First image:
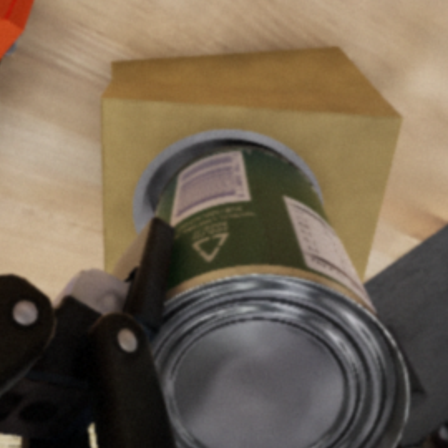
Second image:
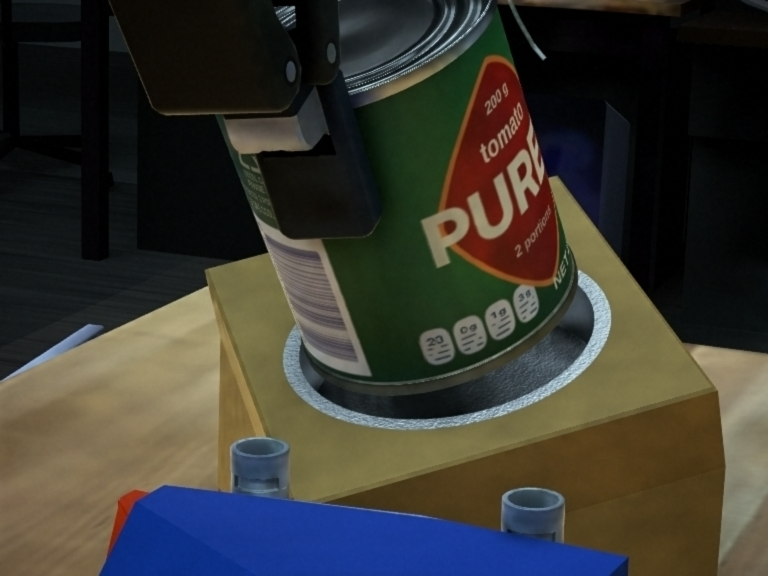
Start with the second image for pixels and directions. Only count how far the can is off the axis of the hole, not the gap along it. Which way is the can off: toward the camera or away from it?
Away from the camera, 4 mm.
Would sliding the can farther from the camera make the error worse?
Yes
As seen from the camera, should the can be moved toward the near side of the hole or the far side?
near
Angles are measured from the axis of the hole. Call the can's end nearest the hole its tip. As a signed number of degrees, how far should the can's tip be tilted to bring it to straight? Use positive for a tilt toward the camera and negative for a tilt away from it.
+2°
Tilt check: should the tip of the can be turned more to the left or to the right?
left
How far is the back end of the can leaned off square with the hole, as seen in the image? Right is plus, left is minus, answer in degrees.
-7°
